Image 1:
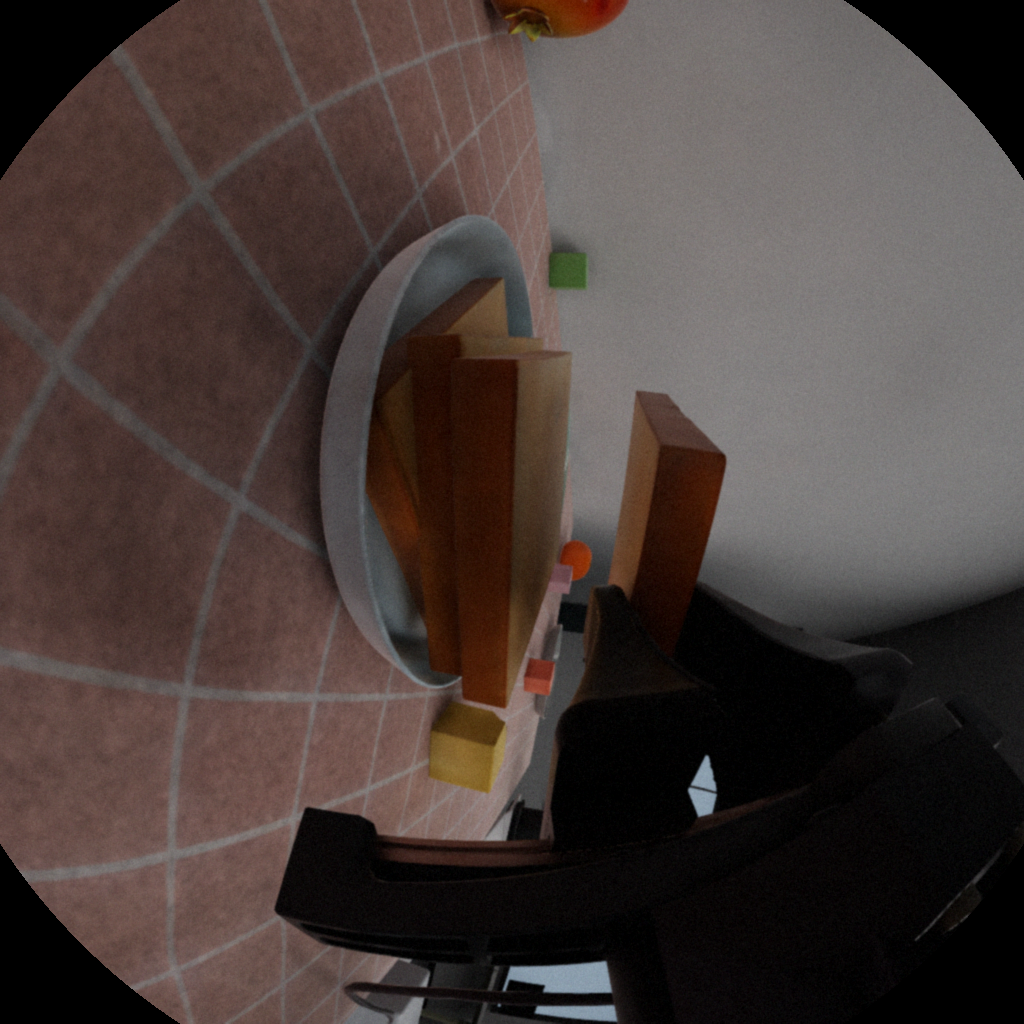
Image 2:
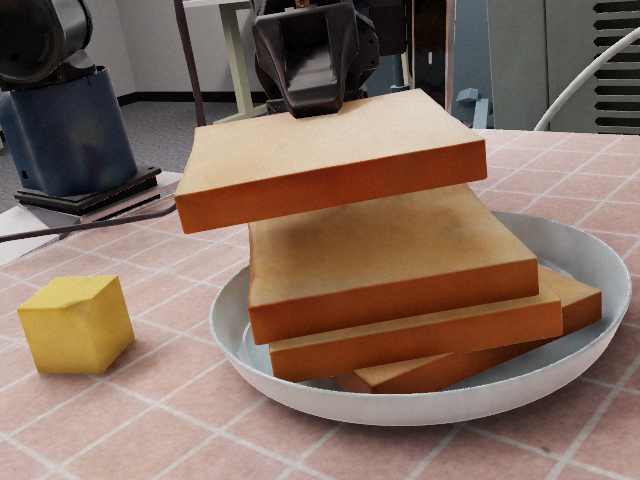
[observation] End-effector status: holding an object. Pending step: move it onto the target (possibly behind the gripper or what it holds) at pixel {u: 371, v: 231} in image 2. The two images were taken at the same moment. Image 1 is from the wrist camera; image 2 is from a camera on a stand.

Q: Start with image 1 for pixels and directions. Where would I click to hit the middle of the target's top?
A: (547, 499)

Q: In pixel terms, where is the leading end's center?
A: (621, 555)

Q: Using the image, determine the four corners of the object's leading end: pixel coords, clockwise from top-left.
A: (635, 389), (660, 445), (585, 766), (605, 595)

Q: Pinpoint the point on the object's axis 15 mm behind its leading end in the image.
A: (659, 560)

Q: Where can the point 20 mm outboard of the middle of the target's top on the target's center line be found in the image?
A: (599, 506)

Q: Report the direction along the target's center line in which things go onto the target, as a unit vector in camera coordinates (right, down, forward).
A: [-0.97, -0.12, 0.21]

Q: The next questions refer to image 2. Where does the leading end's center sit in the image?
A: (323, 167)

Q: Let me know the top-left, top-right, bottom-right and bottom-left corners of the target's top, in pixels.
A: (246, 212), (460, 176), (542, 257), (247, 309)

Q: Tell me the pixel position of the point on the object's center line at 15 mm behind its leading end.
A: (318, 133)

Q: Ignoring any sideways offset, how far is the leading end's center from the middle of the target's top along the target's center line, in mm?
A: 30.7 mm

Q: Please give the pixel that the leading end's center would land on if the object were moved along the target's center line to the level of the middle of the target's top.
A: (333, 233)

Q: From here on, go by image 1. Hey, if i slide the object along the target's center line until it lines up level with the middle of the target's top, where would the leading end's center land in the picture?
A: (542, 544)

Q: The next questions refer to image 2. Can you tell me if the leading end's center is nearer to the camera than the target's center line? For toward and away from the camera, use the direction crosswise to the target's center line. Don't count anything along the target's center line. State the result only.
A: No

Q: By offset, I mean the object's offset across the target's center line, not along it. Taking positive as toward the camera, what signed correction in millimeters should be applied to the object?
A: +4.6 mm

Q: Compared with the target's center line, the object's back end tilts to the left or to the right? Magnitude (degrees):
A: Left, 1°

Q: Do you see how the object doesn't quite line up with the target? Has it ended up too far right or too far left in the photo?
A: It's ended up too far left.

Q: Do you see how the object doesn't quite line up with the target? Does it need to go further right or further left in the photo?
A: It needs to go further right.
